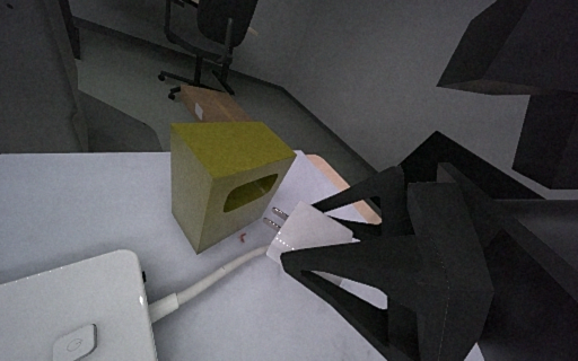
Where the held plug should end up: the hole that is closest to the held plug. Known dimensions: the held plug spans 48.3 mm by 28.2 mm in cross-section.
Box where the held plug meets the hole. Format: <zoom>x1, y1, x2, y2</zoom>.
<zoom>180, 140, 330, 290</zoom>
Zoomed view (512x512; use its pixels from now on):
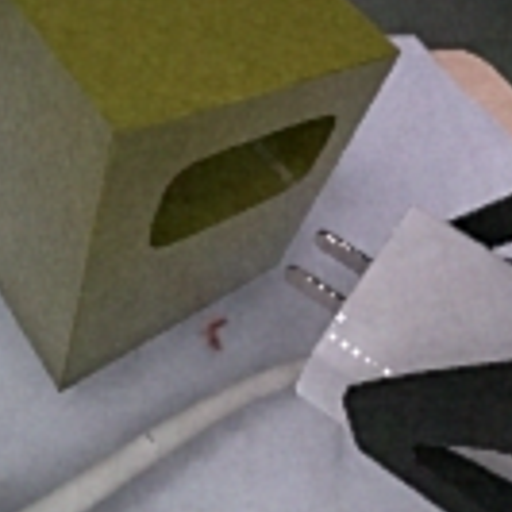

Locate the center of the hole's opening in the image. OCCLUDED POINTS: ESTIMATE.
[250, 177]

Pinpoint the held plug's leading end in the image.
[300, 251]

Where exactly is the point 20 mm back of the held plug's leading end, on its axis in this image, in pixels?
[372, 299]

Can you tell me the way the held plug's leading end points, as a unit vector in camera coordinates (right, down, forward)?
[-0.84, -0.51, 0.16]

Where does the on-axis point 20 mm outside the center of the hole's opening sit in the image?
[302, 238]

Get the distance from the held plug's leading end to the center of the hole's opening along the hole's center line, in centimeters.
2.1

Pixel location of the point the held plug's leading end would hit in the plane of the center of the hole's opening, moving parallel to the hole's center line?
[247, 187]

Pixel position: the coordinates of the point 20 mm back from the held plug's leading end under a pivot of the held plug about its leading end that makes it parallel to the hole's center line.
[356, 317]

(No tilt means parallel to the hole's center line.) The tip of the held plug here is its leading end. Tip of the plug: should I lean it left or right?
Right.

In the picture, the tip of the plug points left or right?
left

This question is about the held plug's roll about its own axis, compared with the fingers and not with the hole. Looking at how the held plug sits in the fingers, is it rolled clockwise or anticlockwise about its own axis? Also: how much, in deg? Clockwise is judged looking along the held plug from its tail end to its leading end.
8° anticlockwise

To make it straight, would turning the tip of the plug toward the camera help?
No

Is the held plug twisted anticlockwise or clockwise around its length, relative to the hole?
anticlockwise

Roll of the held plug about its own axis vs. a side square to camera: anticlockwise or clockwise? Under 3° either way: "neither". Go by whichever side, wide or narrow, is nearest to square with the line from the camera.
clockwise

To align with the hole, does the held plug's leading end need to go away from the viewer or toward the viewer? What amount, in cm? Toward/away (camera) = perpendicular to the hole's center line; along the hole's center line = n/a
Hard to tell from this view: probably between 0.5 cm toward and 0.5 cm away. I'd look again from closer, or from another side.
